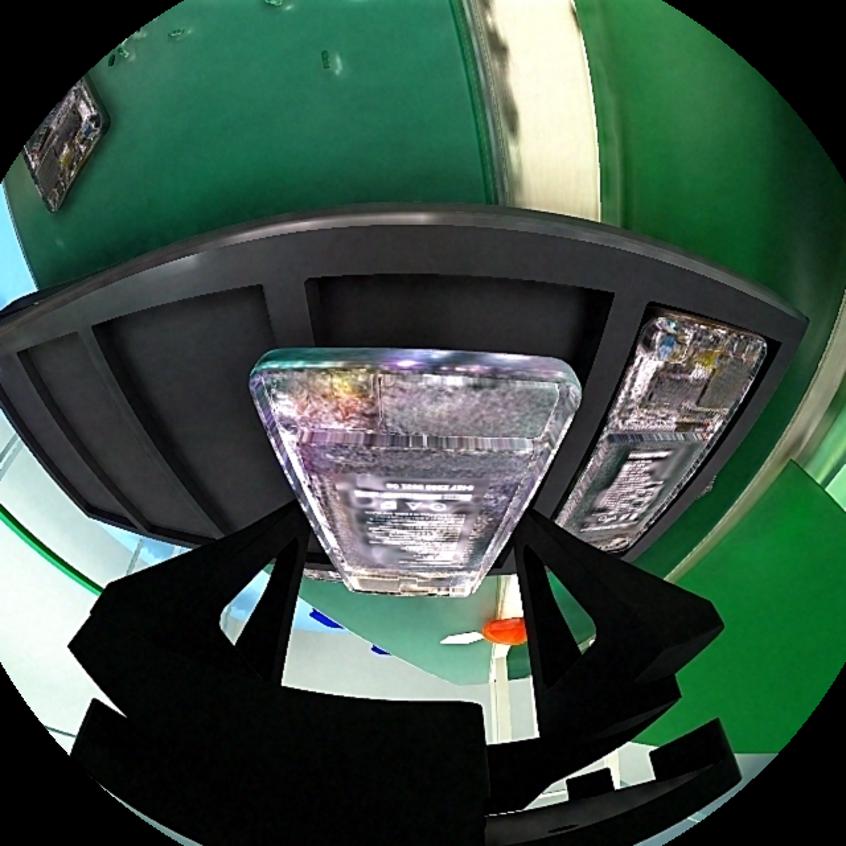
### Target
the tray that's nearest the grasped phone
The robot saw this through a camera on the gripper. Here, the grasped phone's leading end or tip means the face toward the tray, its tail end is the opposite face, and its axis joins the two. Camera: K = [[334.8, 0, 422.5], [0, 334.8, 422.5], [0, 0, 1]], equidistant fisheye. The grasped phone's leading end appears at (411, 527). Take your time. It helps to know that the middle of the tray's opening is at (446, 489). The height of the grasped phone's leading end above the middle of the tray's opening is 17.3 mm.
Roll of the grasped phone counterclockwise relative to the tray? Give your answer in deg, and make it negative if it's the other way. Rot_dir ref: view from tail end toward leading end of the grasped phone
-1

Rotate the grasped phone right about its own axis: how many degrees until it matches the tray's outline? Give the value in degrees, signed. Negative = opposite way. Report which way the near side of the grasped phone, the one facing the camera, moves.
-1

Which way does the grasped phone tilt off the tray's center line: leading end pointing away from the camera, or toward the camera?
toward

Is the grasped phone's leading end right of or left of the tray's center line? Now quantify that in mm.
14 mm left

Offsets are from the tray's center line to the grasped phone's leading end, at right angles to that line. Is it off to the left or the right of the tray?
left

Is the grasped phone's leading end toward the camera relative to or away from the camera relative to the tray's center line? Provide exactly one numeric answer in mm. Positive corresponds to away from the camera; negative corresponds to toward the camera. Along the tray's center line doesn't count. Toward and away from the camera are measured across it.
2
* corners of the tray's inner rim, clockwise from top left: (304, 277), (612, 290), (502, 567), (371, 567)
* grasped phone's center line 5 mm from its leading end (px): (411, 538)
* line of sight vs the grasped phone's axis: 64°
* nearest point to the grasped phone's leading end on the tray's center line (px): (448, 524)
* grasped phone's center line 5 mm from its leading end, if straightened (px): (411, 538)
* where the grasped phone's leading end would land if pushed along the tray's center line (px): (412, 492)
